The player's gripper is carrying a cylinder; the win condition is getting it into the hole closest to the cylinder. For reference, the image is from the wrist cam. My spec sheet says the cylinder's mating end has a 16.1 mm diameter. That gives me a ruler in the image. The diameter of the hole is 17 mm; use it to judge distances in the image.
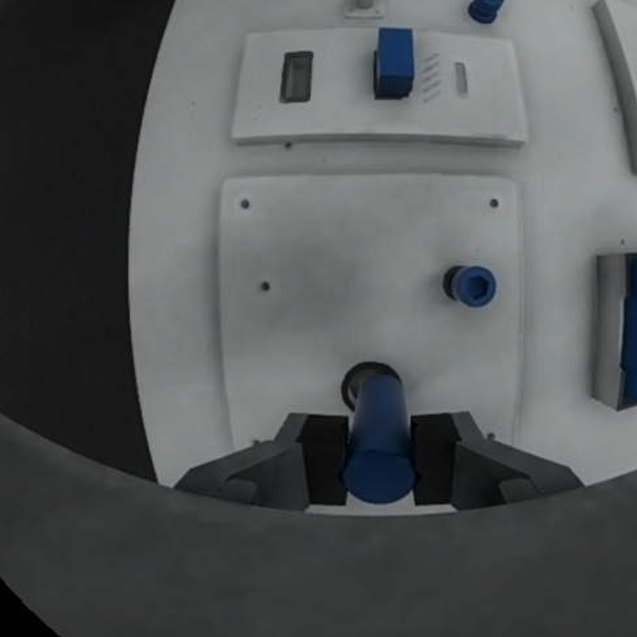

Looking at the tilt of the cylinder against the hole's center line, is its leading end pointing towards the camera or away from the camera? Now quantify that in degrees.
1° towards
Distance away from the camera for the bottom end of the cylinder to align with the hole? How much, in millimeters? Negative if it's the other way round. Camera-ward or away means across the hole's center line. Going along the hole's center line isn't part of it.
-0.6
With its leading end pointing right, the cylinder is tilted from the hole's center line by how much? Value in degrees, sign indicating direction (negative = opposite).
4
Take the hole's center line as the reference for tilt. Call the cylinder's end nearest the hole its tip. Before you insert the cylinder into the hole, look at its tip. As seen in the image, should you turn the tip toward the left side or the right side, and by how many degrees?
The left side, 4 degrees
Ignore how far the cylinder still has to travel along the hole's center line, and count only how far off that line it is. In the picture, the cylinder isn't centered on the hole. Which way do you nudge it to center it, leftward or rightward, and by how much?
Leftward, 3.1 mm
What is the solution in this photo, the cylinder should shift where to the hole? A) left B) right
A
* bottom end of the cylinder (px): [381, 394]
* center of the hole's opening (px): [372, 390]
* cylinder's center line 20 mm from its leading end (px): [381, 419]
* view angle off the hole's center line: 20°
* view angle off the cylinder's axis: 22°
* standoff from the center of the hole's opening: 3.5 mm
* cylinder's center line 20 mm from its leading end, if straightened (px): [385, 418]
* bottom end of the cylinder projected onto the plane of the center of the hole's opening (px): [381, 391]
